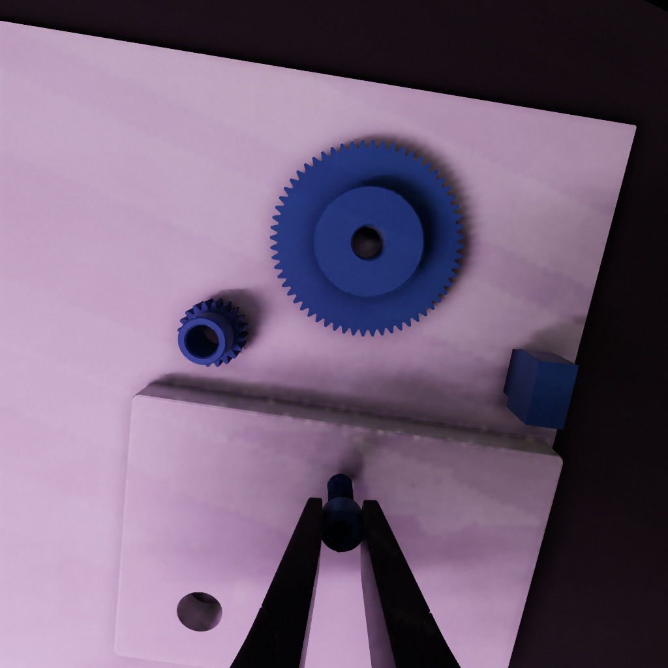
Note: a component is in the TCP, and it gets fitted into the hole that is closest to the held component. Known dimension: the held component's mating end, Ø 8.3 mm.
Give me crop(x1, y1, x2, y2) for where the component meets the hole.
crop(280, 450, 400, 570)
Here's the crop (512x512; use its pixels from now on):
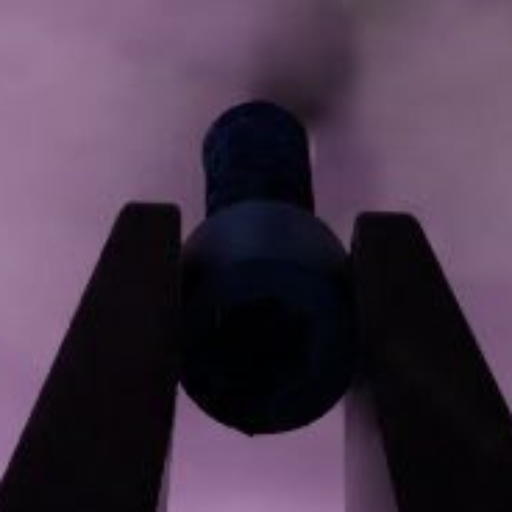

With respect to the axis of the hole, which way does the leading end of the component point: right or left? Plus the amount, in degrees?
left, 0.5°

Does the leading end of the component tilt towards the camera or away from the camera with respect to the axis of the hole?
away

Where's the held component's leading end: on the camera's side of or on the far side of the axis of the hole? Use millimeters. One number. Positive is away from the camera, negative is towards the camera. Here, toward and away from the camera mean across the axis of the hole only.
-3.0

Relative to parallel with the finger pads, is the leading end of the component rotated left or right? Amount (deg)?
right, 1.3°
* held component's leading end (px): (256, 146)
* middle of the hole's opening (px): (258, 155)
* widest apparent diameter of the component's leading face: 104 px
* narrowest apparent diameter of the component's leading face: 97 px
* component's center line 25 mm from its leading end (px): (261, 317)
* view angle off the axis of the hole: 29.3°
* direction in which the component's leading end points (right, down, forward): [0.00, -0.14, 0.99]
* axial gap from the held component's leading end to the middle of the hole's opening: 4.0 mm
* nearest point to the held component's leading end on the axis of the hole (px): (258, 180)
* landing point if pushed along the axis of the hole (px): (256, 121)
